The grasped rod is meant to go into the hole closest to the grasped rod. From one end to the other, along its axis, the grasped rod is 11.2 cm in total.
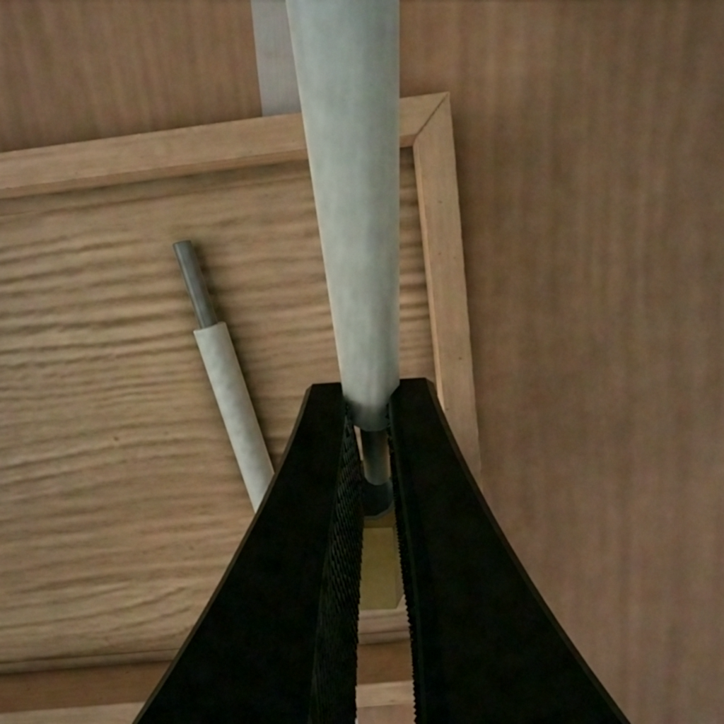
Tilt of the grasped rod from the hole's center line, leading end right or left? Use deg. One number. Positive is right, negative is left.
0
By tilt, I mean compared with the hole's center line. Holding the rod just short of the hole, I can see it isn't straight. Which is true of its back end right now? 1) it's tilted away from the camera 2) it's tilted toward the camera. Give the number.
2
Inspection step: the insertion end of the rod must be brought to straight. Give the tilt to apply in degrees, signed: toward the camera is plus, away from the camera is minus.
6°
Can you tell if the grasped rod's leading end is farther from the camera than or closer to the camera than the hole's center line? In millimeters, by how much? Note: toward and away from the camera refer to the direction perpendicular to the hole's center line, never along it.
farther, 0.1 mm
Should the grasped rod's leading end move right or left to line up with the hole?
left
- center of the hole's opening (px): [368, 492]
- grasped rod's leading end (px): [377, 474]
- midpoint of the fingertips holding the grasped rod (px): [374, 409]
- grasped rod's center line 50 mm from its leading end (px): [362, 271]
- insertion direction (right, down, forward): [0.06, 0.69, 0.72]
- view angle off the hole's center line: 30°
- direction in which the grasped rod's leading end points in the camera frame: [0.06, 0.61, 0.79]
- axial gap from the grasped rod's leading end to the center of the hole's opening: 6.0 mm
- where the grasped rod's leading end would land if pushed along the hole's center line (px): [378, 490]
